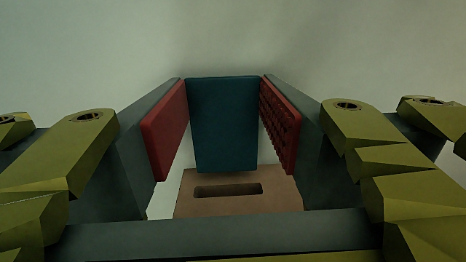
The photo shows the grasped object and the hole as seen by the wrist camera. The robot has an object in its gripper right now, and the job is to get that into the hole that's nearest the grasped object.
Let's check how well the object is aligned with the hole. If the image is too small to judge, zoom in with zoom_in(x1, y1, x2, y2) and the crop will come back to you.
zoom_in(150, 40, 320, 210)
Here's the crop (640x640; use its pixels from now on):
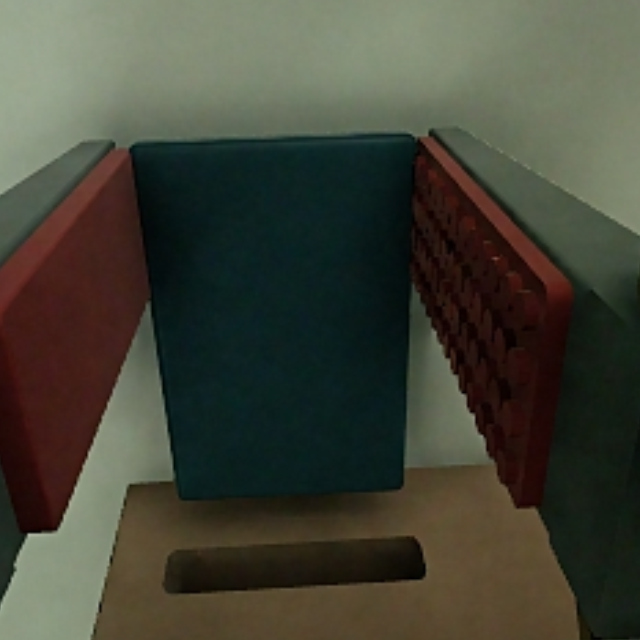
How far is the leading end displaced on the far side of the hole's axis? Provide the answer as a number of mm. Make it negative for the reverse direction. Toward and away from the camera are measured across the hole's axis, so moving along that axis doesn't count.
10.2
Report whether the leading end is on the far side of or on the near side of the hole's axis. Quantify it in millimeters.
Far side, 10.2 mm
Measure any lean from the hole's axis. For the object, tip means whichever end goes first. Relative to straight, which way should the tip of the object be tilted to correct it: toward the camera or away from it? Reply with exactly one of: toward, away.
away
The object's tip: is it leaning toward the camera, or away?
toward
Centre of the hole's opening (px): (294, 564)
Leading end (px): (291, 490)
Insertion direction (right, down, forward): [0.03, 0.84, 0.54]
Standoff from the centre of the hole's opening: 7.6 mm
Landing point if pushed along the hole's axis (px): (292, 520)
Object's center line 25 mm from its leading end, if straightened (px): (284, 376)
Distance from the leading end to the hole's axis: 10.2 mm
